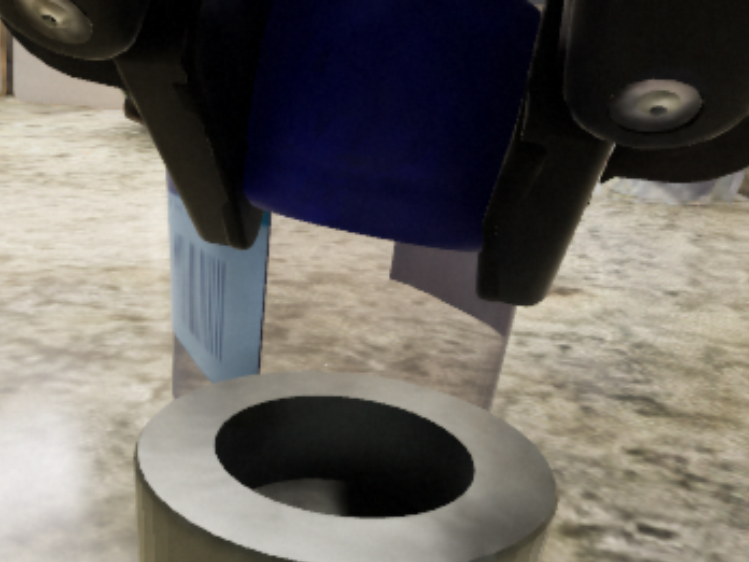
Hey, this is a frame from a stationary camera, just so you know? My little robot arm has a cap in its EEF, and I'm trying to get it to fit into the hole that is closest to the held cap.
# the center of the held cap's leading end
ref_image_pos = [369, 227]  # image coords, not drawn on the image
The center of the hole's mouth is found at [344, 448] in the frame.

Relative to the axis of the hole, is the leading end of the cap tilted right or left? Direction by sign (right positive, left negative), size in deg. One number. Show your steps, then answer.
Leading end at [369, 227]
20 mm back along its center line: [417, 24]
If it were straight, that would be at [394, 19]
The difference has a component of 23.6 px right
At about 9.87 px/mm, that's 23.6 / 9.87 = 2.4 mm
Its tail end leans asin(2.4 / 20) = 7° that way, so its leading end points left
Answer: -7
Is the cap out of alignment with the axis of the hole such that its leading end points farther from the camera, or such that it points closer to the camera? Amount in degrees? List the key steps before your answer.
If it were straight, the cap would be seen about 79° from end-on
It's seen about 86° from end-on
Its tail end leans 86 - 79 = 7° farther from the camera, so its leading end points closer to the camera
Answer: 7 deg closer
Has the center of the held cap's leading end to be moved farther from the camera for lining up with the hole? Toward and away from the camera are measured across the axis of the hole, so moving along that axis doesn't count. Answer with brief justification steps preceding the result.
Leading end at [369, 227], hole at [344, 448]
Gap along the axis ≈ 24.8 mm
Pushed straight in, it lands at [345, 423]
Its miss has a component of 24.8 px farther from the camera
Scale that way ≈ 3.41 px/mm
Offset = 24.8 / 3.41 = 7.3 mm
Answer: no
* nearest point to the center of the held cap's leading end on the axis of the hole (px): [369, 241]
